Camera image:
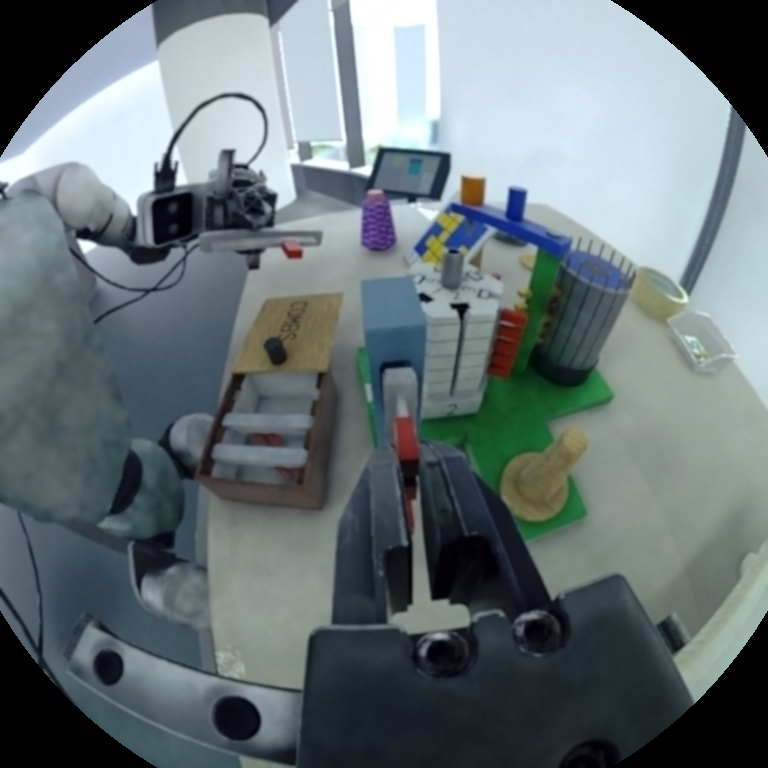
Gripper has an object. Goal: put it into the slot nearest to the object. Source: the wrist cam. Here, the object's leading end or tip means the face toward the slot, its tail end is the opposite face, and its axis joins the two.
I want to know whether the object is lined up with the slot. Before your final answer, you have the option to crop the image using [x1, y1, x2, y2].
[280, 270, 560, 550]
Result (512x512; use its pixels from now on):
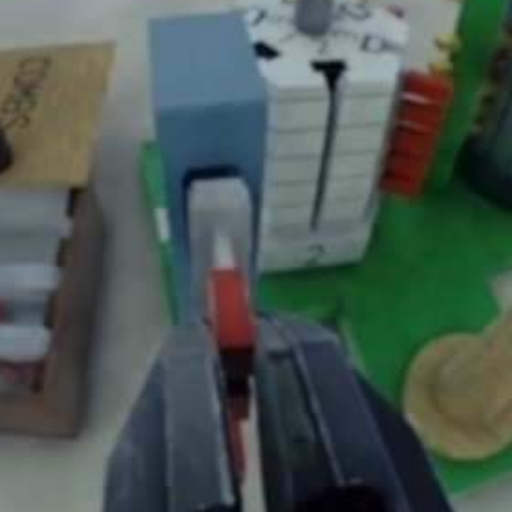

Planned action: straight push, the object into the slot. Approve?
No. Swing the object's tail end 14° to the far side, pivoting on its leading end. Shift the object 2 mm to the far side. Then push it straight in.
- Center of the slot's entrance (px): (214, 278)
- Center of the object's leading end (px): (218, 318)
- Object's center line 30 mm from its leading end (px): (231, 421)
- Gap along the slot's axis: 13 mm
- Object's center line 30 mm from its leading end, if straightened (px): (234, 434)
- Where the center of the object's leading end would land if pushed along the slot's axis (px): (212, 275)
